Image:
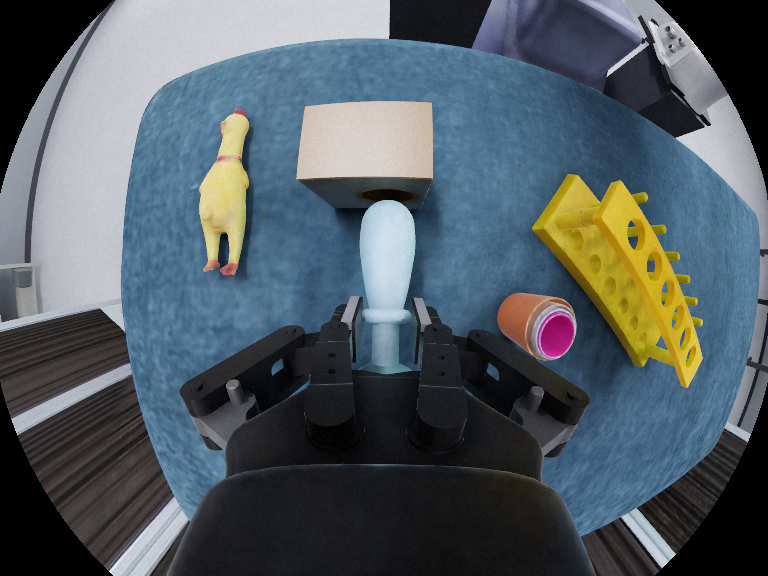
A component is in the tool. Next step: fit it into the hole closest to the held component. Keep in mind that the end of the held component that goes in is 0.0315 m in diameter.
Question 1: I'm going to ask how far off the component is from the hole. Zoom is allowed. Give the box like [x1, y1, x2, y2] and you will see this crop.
[240, 120, 540, 420]
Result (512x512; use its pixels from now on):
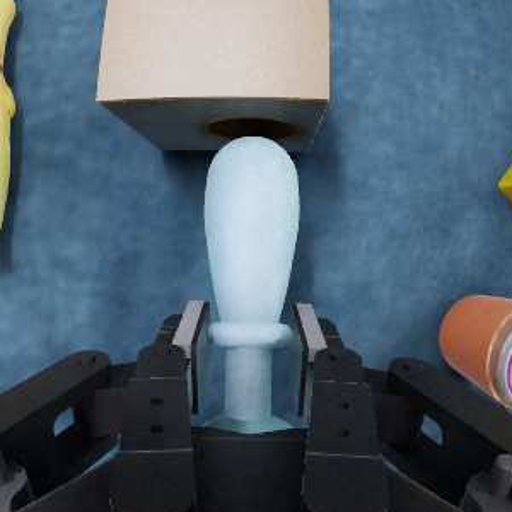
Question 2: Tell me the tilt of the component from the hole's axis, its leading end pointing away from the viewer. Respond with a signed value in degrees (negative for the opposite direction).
+11.8
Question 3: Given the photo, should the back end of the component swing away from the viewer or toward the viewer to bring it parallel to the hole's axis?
Away
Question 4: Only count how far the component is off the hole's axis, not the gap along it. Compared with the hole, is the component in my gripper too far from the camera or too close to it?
It's too close to the camera.
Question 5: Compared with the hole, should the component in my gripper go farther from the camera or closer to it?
It should go farther from the camera.
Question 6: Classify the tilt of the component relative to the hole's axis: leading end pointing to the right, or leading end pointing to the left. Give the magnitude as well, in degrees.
Left, 0.7°
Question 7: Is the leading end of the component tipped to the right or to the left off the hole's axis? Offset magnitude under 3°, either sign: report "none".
none
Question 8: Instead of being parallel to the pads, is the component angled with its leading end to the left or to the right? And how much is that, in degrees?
Left, 0.2°
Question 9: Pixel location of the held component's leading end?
(253, 140)
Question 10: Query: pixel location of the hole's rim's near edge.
(252, 118)
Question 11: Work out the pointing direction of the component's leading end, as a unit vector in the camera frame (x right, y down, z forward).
[0.02, -0.99, 0.11]
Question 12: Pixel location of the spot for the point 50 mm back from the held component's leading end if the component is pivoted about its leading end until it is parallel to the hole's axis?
(248, 283)
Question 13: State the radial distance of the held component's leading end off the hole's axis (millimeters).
11.8 mm
